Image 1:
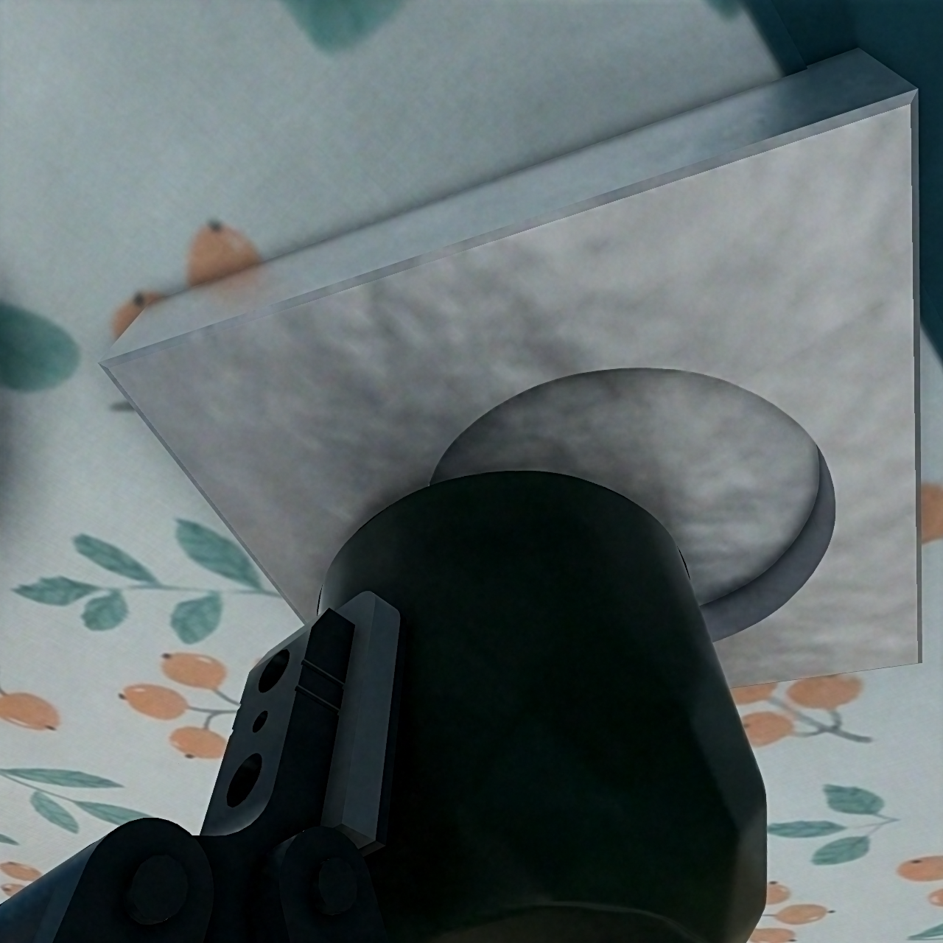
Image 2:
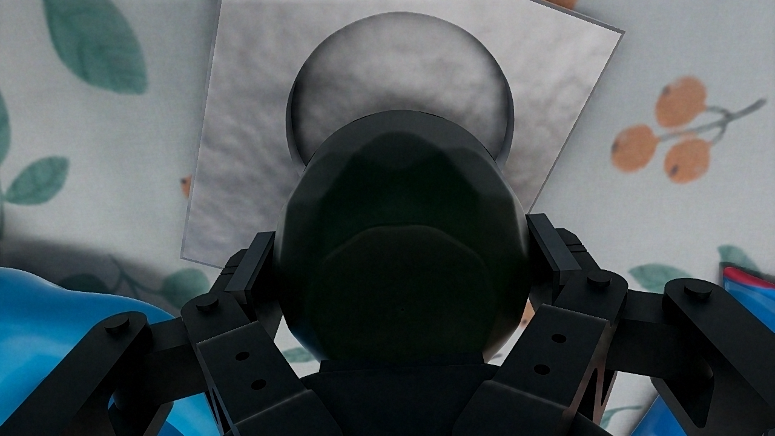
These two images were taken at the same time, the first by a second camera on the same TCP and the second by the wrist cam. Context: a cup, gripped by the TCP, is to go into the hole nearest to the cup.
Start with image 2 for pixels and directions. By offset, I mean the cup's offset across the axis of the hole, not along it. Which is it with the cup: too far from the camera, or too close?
Too far from the camera, 29.0 mm.
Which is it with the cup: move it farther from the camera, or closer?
Move it closer to the camera, 29.0 mm.
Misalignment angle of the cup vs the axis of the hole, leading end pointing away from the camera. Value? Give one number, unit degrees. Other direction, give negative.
11
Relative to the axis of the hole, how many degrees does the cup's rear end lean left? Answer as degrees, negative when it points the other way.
1
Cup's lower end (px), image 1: (505, 627)
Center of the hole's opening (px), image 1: (620, 538)
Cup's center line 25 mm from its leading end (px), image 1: (518, 725)
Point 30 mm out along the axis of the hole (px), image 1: (632, 663)
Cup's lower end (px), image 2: (401, 219)
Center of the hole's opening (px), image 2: (400, 134)
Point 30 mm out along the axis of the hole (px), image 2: (401, 168)
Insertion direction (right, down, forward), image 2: [0.01, -0.49, 0.87]
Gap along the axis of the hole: 9.5 mm
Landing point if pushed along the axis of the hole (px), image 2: (401, 206)
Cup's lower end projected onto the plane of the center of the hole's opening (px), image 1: (507, 592)
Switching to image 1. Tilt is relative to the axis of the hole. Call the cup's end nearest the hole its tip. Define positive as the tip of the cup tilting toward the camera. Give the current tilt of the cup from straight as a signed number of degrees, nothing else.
-7
